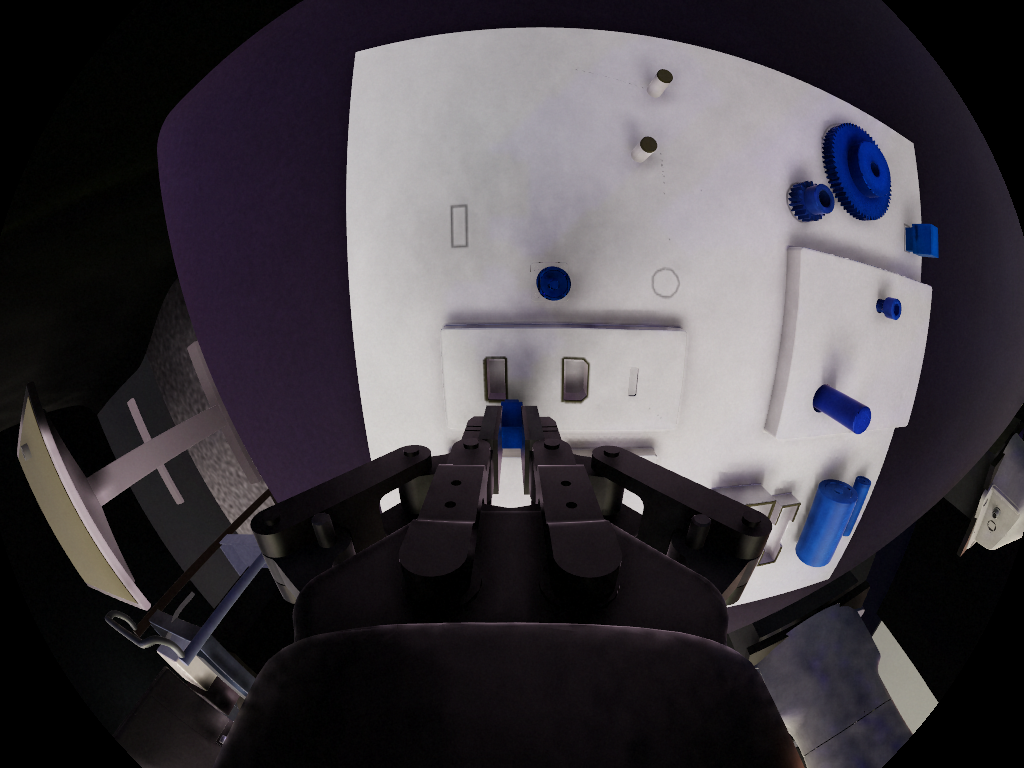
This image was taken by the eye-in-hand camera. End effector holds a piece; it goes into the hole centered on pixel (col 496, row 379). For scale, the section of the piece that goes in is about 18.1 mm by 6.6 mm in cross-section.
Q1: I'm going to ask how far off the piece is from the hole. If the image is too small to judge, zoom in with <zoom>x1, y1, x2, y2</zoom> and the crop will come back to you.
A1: <zoom>440, 340, 600, 500</zoom>
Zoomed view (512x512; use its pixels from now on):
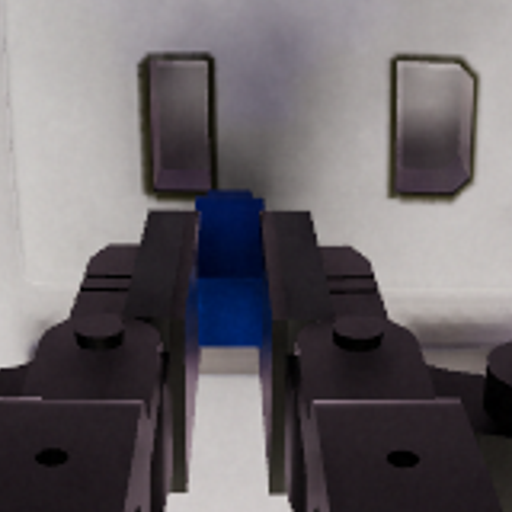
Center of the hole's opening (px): (179, 127)
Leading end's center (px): (231, 248)
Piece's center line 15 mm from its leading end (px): (232, 282)
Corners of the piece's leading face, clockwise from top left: (207, 190), (251, 188), (255, 304), (212, 305)
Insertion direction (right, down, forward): [0.06, -0.30, 0.95]
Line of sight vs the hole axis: 18°
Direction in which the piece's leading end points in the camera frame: [-0.01, -0.22, 0.97]
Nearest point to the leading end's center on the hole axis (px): (176, 135)
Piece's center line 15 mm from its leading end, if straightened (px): (225, 290)
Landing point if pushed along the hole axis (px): (233, 237)
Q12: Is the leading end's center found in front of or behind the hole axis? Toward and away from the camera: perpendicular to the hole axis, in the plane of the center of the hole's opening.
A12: Behind
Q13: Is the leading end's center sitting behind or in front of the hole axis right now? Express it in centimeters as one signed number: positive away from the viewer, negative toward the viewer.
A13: +1.51
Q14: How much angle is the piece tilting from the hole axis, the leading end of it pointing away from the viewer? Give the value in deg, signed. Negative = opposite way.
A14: +5
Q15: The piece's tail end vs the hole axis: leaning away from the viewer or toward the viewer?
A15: Toward
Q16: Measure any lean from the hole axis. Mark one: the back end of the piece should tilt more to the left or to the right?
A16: left
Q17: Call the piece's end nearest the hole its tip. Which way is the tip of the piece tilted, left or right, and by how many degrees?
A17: Left, 3 degrees
